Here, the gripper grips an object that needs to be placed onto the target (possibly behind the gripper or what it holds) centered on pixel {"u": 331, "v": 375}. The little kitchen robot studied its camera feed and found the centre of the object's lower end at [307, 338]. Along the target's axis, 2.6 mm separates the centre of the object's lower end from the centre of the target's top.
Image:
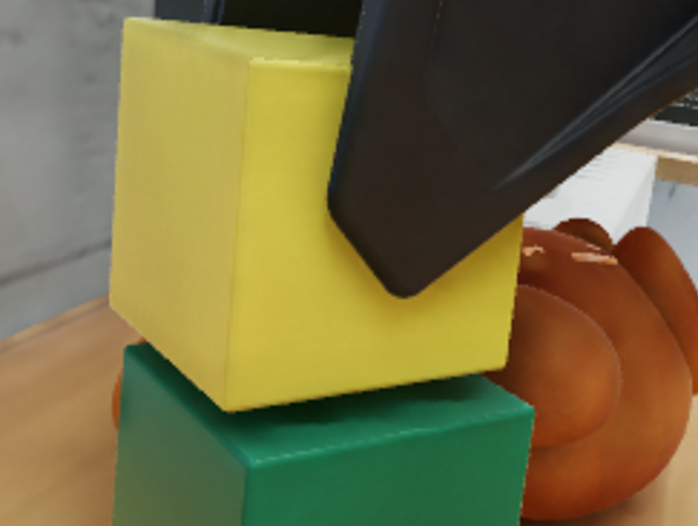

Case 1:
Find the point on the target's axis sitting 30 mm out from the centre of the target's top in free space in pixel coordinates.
[364, 73]
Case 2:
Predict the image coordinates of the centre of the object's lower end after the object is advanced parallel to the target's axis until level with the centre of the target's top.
[304, 362]
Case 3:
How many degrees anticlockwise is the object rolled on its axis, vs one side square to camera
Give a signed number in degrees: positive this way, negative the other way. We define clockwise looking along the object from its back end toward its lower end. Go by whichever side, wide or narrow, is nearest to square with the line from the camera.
27.3
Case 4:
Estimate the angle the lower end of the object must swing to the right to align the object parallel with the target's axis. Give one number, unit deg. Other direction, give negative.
-0.7
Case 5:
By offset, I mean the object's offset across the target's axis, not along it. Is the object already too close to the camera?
No
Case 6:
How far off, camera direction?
3 mm too far from the camera.
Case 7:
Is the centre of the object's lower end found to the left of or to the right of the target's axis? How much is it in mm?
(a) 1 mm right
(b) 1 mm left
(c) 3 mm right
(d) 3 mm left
d
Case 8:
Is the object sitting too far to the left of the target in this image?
Yes
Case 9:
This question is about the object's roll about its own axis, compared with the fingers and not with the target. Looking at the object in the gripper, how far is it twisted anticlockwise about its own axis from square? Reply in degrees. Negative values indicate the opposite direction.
1.0
